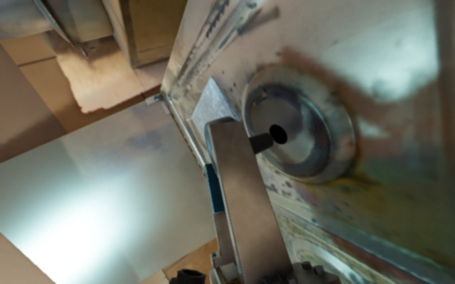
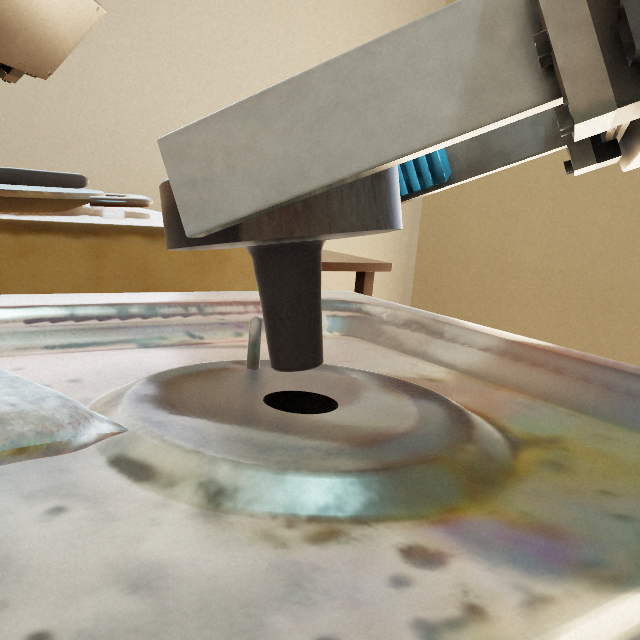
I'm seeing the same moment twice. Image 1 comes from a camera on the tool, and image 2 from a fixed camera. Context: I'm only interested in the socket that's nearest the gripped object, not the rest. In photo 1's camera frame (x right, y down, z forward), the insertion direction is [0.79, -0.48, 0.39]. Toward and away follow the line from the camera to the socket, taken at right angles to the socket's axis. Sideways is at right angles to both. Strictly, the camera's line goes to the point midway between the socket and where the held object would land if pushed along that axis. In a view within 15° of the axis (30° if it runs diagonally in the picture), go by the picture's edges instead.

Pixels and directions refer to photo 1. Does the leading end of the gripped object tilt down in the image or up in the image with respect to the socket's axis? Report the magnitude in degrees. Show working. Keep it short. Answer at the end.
Leading end at (268,139)
10 mm back along its center line: (260,143)
If it were straight, that would be at (261,144)
The difference has a component of 2.1 px up in the image
At about 1.1 px/mm, that's 2.1 / 1.1 = 1.9 mm
Its back end leans asin(1.9 / 10) = 11° that way, so its leading end points down in the image
Answer: Down, 11 degrees
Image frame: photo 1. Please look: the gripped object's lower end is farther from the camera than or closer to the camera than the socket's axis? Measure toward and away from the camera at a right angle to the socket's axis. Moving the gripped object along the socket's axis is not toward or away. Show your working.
Photo 1: leading end at (268,139), socket at (277,134)
Photo 2: leading end at (297,367), socket at (300,401)
Let g be the gap along the axis, d the offset away from photo 1's camera, and s the offset downward in photo 1
s ≈ -0.9 mm
In photo 1 it looks 9.3 mm out along the axis: 0.78 g + 0.63 d = 9.3
In photo 2 it looks 9.4 mm out along the axis: 0.95 g - 0.26 d - 0.15 s = 9.4
Solving: g = 10.3 mm, d = 2.0 mm
Answer: Farther
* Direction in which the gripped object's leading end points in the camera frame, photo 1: [0.89, -0.32, 0.33]
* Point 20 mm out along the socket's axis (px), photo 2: (306,332)
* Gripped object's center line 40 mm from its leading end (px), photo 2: (283,221)
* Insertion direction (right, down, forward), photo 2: [-0.09, 0.98, 0.18]
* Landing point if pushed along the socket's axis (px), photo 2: (294,402)
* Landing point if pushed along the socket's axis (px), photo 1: (276,134)
